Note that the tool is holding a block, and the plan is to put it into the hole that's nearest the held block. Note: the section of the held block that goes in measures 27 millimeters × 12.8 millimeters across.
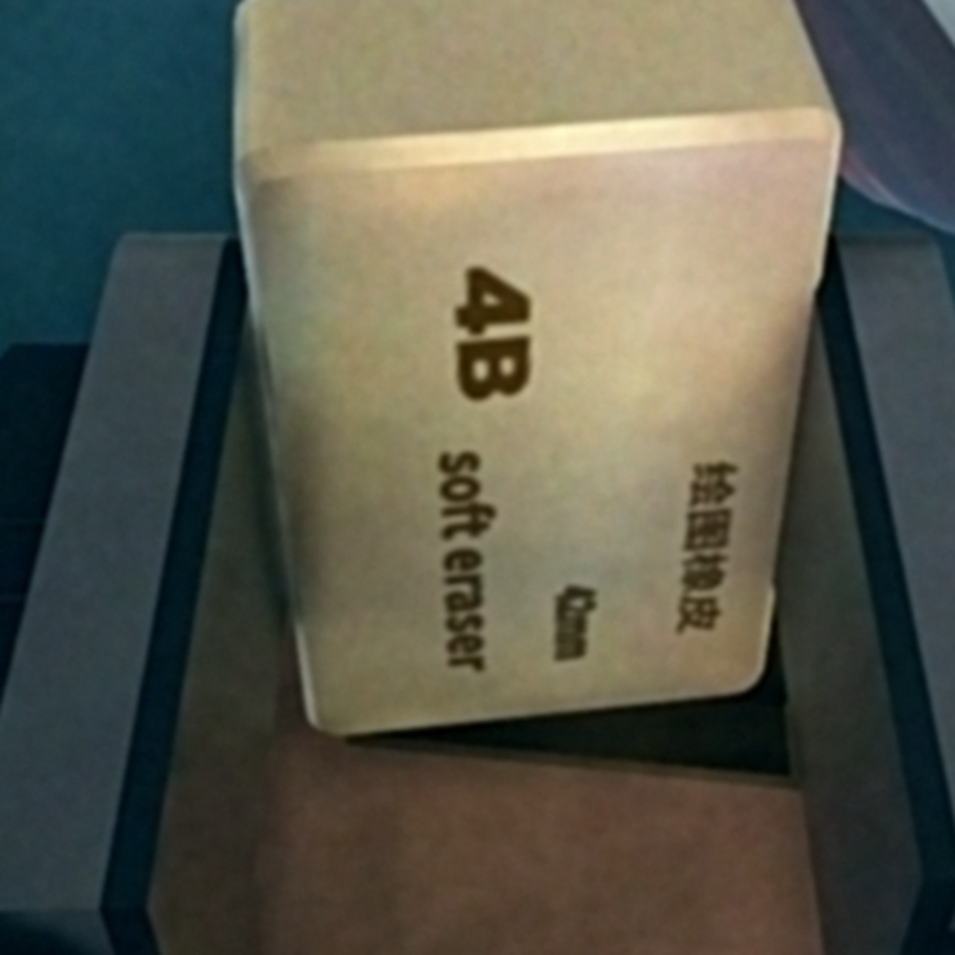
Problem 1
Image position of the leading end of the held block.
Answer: (531, 637)
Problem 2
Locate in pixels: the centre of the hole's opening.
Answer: (626, 639)
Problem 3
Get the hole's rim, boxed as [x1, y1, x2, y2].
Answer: [362, 502, 881, 786]
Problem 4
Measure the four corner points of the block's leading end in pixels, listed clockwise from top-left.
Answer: (309, 578), (723, 533), (764, 698), (315, 753)
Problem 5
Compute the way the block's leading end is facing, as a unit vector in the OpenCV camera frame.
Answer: [-0.04, 0.73, 0.68]
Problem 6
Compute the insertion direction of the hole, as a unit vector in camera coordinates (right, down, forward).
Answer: [-0.22, 0.73, 0.64]
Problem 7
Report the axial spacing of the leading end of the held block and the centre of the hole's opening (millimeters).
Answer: 4 mm
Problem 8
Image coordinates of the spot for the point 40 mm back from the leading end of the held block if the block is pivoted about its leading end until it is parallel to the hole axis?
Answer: (677, 121)
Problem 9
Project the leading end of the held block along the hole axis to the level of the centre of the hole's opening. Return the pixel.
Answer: (519, 680)
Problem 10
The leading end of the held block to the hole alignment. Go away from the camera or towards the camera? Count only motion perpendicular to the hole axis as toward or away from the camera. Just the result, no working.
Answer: Away
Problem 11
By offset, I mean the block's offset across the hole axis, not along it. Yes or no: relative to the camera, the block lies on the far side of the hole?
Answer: No
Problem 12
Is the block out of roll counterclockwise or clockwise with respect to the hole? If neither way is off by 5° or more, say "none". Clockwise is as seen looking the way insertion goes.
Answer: Counterclockwise
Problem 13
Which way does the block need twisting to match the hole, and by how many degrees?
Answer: Clockwise, 8°
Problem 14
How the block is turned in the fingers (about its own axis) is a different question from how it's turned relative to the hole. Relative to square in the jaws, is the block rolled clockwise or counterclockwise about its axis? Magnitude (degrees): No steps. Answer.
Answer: Counterclockwise, 6°
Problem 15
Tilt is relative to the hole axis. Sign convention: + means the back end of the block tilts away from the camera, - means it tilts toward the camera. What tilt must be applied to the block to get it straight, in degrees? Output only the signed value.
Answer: +4
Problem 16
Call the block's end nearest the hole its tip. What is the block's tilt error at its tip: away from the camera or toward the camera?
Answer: The tip is off by 4° away from the camera.
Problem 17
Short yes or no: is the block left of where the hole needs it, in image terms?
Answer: Yes
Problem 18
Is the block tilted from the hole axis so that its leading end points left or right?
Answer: Right
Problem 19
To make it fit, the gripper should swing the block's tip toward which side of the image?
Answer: Left
